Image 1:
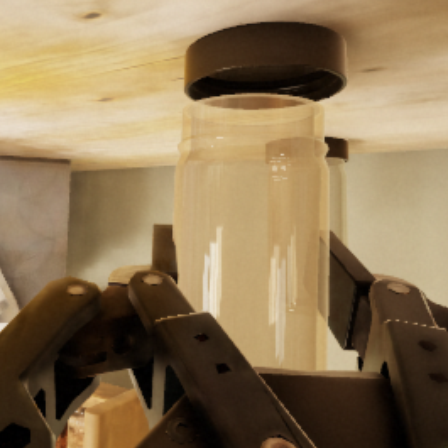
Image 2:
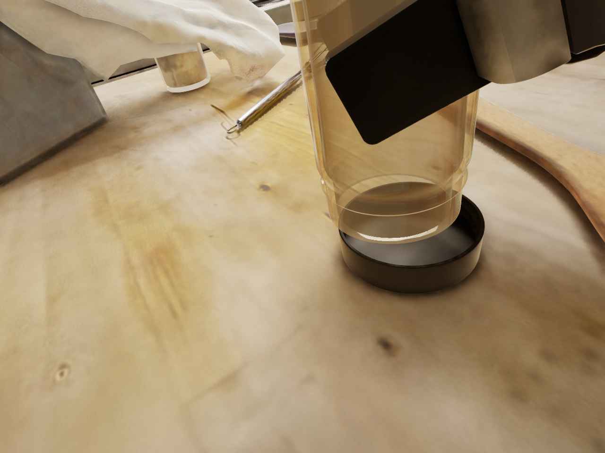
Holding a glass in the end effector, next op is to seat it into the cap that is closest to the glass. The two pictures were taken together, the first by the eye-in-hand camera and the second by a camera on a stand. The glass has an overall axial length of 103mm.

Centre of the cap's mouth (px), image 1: (262, 90)
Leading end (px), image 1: (251, 112)
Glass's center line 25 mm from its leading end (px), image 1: (249, 189)
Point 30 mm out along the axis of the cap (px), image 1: (262, 185)
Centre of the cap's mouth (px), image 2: (407, 218)
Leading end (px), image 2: (391, 203)
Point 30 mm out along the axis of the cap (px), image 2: (408, 140)
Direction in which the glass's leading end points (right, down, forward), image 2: [0.17, 0.79, 0.59]
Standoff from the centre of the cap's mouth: 6 mm
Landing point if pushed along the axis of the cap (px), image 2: (391, 216)
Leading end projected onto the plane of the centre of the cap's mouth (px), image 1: (251, 94)
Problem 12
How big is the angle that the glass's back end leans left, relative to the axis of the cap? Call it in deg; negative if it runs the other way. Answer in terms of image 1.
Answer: +1
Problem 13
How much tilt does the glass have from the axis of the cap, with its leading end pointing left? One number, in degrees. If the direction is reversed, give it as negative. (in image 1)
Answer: -1
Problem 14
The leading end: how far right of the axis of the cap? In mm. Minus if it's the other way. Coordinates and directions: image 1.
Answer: -3
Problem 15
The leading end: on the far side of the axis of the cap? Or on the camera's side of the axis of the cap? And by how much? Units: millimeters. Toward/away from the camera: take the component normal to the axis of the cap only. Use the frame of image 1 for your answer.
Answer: 4 mm to the far side
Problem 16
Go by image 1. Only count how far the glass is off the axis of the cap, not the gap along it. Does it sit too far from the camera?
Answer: Yes.
